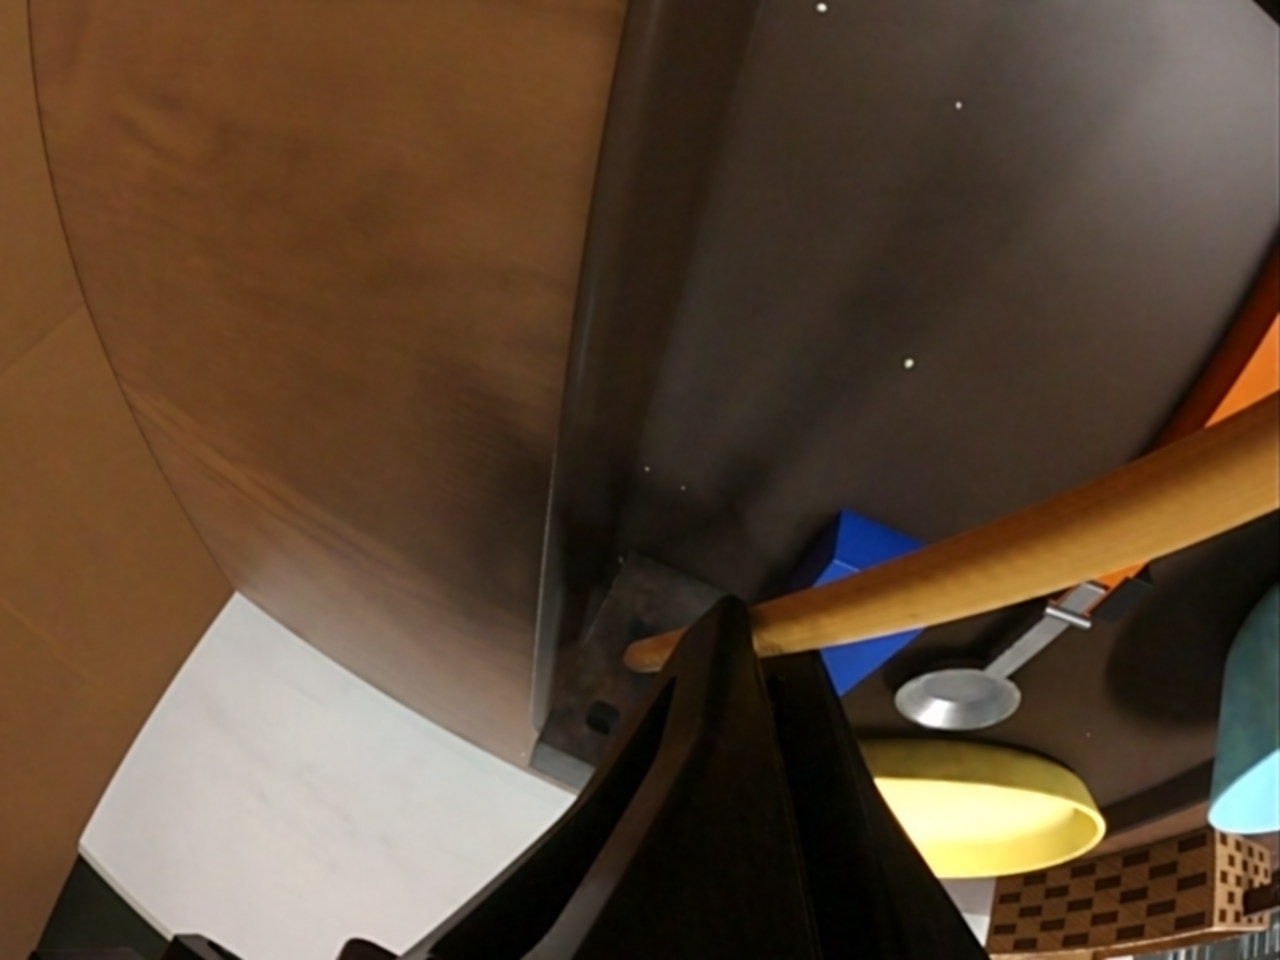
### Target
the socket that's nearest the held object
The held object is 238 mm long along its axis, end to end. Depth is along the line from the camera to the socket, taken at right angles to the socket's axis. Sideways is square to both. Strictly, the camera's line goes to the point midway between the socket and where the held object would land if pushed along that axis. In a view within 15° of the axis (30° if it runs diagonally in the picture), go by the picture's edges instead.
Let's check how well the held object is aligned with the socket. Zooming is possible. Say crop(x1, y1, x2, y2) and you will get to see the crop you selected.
crop(520, 560, 700, 740)
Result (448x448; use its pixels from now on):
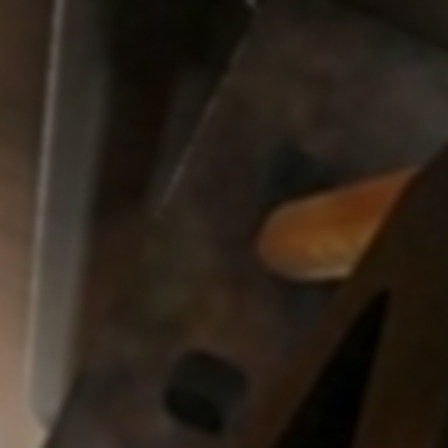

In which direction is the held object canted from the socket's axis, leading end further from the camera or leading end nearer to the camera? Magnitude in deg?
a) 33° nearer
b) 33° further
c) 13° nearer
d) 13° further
d

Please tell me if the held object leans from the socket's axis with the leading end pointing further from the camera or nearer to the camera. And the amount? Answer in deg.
13° further

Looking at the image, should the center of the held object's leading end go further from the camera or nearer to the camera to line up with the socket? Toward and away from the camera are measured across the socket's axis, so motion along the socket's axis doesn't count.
Further

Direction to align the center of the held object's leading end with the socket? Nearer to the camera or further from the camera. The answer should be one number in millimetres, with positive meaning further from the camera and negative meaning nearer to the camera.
8

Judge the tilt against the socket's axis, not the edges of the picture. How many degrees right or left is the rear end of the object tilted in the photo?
12° right.

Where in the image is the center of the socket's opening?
[297, 184]

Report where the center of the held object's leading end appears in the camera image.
[290, 243]

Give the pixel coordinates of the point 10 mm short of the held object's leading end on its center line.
[320, 237]

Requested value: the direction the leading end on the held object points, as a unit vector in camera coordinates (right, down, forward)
[-0.29, 0.35, 0.89]

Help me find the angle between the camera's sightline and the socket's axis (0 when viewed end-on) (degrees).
27

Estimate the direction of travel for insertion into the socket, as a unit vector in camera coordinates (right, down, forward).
[-0.23, 0.62, 0.75]

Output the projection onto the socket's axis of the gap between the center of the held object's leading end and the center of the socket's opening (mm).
2

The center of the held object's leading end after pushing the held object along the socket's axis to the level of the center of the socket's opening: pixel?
[285, 251]

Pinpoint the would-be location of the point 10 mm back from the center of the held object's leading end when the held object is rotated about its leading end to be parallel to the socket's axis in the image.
[313, 206]
